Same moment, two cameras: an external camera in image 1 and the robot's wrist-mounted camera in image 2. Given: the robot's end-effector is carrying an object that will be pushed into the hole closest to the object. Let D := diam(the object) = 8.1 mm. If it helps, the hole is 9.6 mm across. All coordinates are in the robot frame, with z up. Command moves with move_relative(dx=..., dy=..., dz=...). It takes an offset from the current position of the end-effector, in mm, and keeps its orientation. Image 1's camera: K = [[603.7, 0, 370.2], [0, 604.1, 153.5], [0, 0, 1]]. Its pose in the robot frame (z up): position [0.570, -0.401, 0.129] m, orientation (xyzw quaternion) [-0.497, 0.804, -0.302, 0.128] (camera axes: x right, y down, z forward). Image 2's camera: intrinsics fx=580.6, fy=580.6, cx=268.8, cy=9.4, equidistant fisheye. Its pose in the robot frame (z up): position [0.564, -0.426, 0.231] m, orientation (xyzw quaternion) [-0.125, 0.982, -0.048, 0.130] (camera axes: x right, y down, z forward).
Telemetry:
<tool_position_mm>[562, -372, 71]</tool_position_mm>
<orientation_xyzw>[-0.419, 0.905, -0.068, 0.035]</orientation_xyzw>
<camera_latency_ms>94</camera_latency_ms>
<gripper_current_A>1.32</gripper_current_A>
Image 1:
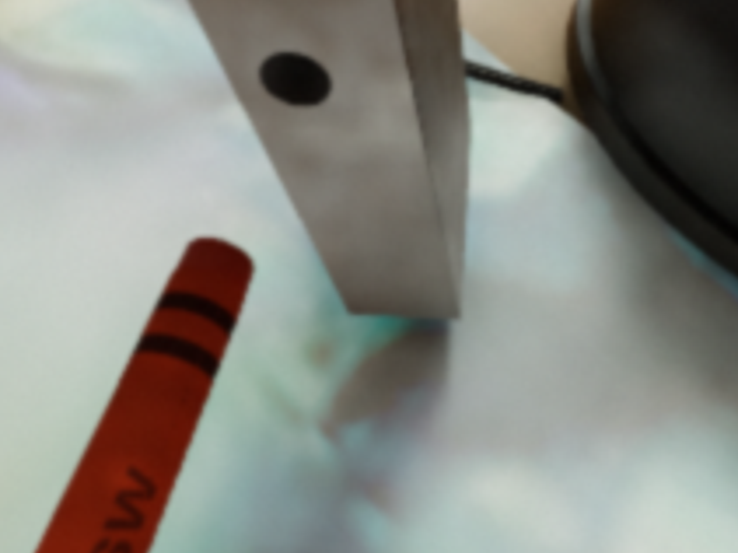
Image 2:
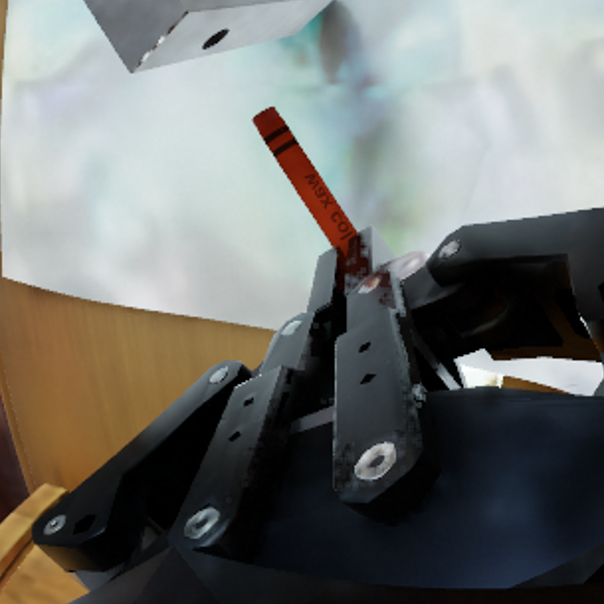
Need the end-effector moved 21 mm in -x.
move_relative(dx=-21, dy=0, dz=0)
